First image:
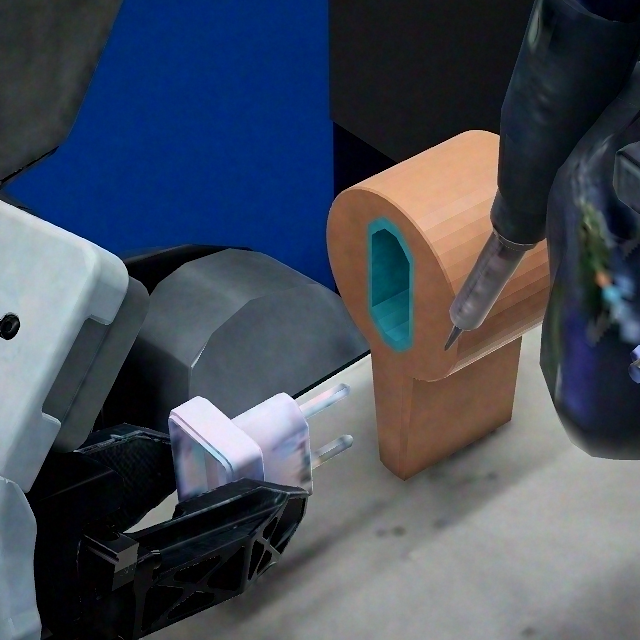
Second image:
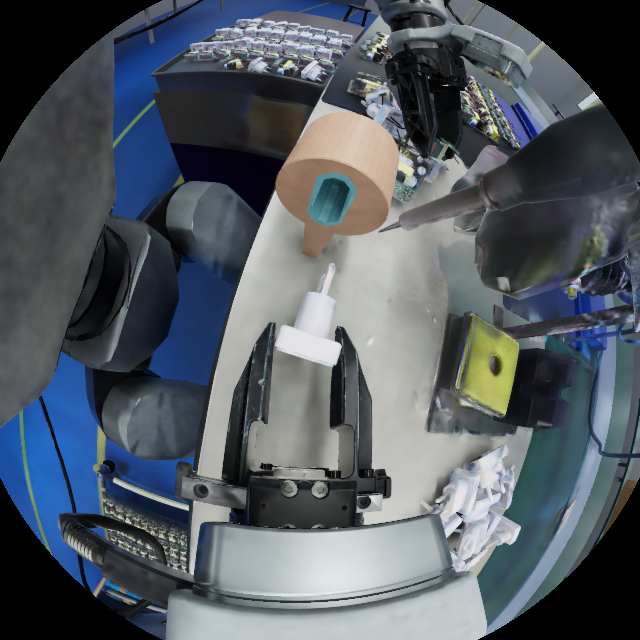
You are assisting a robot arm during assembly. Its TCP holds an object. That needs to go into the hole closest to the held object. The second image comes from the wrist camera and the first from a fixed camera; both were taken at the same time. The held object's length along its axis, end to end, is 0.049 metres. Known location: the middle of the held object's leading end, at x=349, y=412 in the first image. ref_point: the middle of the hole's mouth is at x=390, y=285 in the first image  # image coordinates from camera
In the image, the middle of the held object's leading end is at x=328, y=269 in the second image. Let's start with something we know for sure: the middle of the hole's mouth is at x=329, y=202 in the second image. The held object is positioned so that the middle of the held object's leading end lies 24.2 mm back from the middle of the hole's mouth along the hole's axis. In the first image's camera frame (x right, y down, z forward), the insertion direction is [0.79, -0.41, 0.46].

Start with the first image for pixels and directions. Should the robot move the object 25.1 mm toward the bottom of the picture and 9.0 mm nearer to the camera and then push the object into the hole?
No. That move goes the wrong way. Shift the object 25.1 mm toward the top of the picture and 9.0 mm nearer to the camera. Then slide it straight in.

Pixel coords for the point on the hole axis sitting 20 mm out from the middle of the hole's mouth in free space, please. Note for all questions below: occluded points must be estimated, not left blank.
x=332, y=315

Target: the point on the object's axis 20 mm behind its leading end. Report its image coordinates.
x=290, y=447

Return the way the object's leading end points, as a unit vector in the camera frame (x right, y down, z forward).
[0.79, -0.43, 0.44]

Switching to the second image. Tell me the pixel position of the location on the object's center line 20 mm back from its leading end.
x=317, y=304

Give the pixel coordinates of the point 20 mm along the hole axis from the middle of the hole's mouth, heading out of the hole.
x=317, y=234

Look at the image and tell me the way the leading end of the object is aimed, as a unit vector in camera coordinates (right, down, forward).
[0.30, -0.94, 0.17]

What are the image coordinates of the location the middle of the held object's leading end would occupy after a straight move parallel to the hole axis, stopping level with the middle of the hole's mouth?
x=340, y=233

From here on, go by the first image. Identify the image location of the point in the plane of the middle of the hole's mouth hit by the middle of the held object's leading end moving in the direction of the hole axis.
x=419, y=375

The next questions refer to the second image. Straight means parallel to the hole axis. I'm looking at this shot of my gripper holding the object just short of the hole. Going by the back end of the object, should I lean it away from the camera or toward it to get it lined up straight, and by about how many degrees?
Toward the camera, 2°
